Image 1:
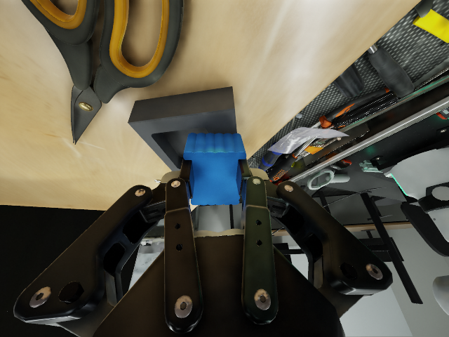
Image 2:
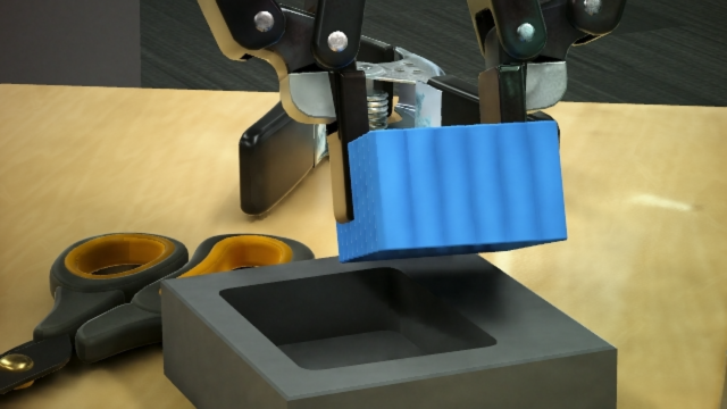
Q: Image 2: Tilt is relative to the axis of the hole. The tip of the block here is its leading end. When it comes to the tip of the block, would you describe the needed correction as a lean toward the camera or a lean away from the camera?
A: Away
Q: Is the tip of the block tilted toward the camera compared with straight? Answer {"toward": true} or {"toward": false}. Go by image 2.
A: {"toward": true}
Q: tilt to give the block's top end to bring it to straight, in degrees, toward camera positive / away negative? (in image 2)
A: +20°
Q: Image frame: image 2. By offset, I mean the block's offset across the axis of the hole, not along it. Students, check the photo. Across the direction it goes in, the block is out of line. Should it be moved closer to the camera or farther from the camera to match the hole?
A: Closer
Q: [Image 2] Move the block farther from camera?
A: No
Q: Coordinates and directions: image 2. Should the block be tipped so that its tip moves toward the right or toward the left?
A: Its tip should move toward the left.
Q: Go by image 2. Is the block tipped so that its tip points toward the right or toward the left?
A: Its tip points toward the right.
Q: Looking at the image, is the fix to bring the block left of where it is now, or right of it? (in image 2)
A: The fix is to bring it left.
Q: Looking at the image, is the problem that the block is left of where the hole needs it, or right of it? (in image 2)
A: It's right of it.
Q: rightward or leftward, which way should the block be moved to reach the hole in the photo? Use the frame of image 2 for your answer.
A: leftward
